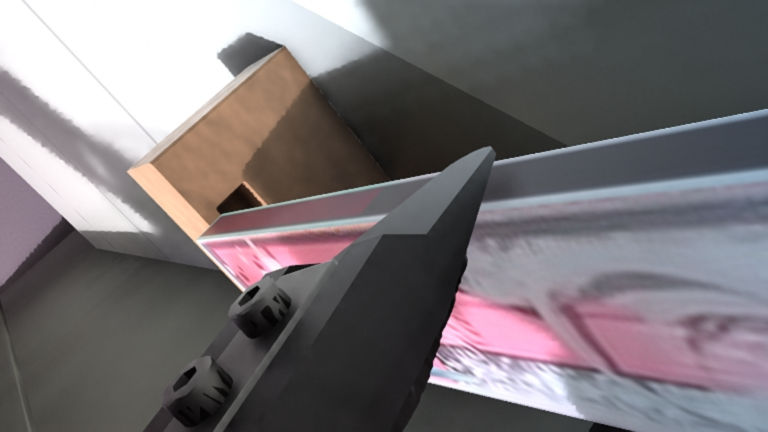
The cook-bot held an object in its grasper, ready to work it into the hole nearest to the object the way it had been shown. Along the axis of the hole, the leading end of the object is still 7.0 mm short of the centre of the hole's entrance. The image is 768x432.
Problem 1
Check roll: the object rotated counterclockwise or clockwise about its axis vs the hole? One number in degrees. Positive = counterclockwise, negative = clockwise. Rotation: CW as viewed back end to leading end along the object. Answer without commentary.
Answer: 0
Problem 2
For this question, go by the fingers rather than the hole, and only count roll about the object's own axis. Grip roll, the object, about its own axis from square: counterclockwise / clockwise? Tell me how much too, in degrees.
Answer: 0 degrees
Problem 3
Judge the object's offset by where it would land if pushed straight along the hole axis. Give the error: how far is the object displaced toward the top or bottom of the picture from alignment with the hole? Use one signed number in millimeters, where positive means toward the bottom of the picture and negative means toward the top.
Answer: +11 mm
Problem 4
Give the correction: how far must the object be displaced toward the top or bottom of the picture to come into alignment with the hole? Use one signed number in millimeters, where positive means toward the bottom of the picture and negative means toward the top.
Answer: -11 mm
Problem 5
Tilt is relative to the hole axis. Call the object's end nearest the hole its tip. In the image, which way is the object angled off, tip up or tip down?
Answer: Tip down
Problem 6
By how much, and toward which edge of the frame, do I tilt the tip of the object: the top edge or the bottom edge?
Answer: 3° toward the top edge
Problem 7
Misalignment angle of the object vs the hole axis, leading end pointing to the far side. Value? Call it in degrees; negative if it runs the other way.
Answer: -1
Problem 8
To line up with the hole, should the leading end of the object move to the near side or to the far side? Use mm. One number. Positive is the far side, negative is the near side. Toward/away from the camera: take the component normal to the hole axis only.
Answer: 7
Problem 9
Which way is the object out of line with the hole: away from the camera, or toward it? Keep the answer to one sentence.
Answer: It is out of line toward the camera.
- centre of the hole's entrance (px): (282, 252)
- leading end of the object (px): (264, 285)
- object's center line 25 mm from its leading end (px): (301, 287)
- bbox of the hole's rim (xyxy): [214, 179, 344, 321]
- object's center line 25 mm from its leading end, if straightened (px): (298, 292)
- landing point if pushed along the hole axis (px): (255, 283)
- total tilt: 4 degrees
